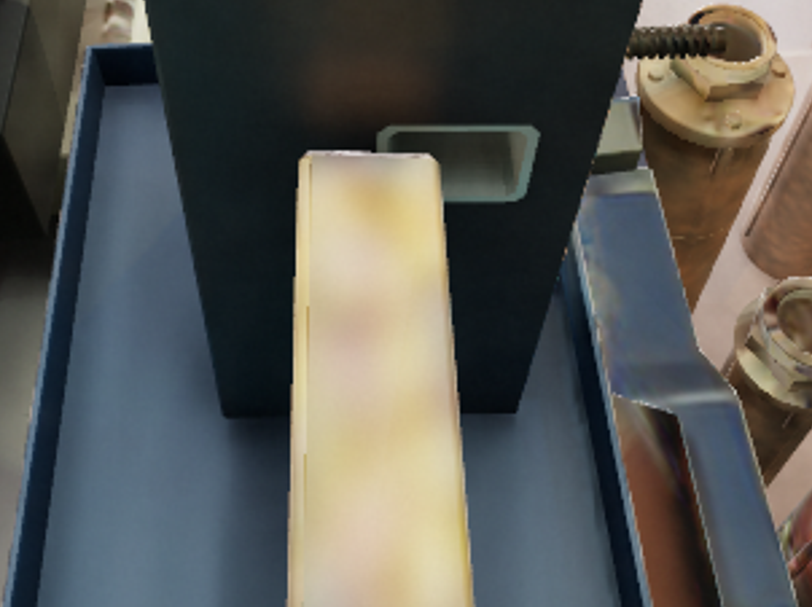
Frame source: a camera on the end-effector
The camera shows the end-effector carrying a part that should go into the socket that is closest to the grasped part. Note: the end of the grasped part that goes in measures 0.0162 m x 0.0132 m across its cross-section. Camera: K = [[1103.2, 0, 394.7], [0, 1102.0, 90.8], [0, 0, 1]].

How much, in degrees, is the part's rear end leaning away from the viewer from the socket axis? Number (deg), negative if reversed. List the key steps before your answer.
If it were straight, the part would be seen about 55° from end-on
It's seen about 61° from end-on
Its rear end leans 61 - 55 = 6° away from the viewer, so its leading end points toward the viewer
Answer: 6

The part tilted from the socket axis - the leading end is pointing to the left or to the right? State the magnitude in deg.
1° right

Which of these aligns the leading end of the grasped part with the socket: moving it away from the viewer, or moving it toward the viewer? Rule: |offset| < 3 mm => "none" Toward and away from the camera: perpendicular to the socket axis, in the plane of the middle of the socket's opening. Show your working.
Leading end at (365, 175), socket at (454, 165)
Gap along the axis ≈ 7.0 mm
Pushed straight in, it lands at (364, 127)
Its miss has a component of 42.5 px toward the viewer
Scale that way ≈ 4.87 px/mm
Offset = 42.5 / 4.87 = 8.7 mm
Answer: away
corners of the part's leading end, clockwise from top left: (300, 145), (440, 148), (425, 203), (297, 200)
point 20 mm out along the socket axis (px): (466, 307)
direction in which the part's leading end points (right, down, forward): [-0.03, -0.84, 0.54]
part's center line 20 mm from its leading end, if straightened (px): (369, 332)
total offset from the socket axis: 13.8 mm
